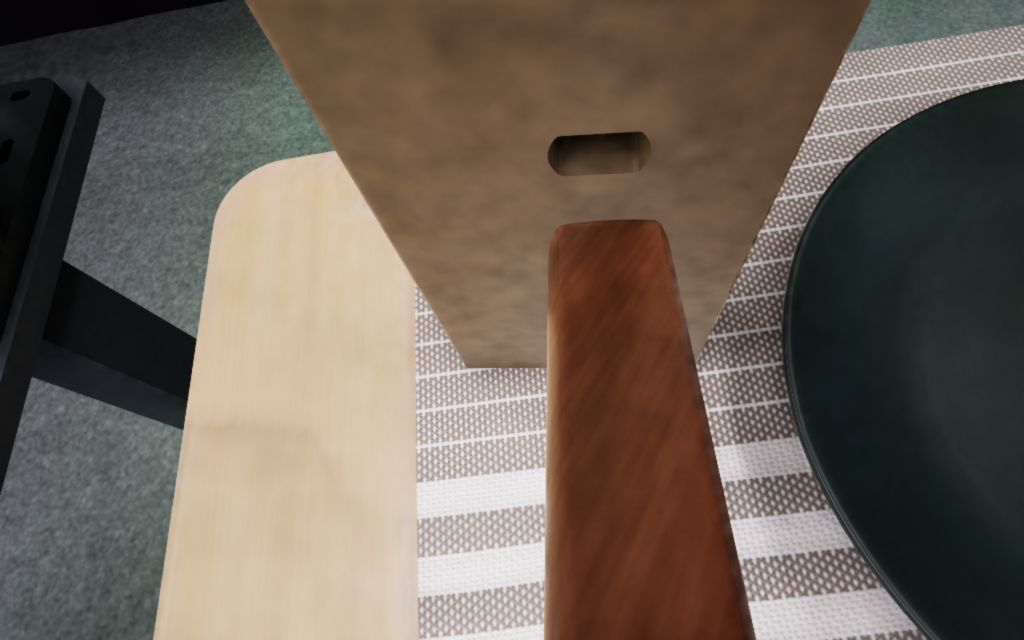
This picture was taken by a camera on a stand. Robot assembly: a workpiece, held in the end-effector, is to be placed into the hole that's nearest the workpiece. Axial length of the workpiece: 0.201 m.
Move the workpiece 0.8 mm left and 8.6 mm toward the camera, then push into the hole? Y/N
No. That move goes the wrong way. Tilt the workpiece's tail end 27° away from the camera, pivoting on its leading end. Shift the workpiece 0.8 mm left and 8.6 mm away from the camera. Then push it straight in.

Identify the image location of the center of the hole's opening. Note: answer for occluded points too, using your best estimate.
(598, 155)

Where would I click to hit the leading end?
(606, 242)

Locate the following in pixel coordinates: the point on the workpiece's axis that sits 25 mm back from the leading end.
(619, 363)

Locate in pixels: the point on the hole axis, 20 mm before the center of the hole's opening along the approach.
(601, 256)

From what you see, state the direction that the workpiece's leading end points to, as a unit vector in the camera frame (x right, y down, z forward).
[0.07, -0.63, 0.77]

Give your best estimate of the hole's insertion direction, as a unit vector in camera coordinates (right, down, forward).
[0.04, -0.91, 0.40]

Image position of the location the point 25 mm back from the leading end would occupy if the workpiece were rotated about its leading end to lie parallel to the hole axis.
(612, 414)

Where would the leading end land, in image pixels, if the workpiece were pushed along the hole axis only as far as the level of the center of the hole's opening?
(602, 118)
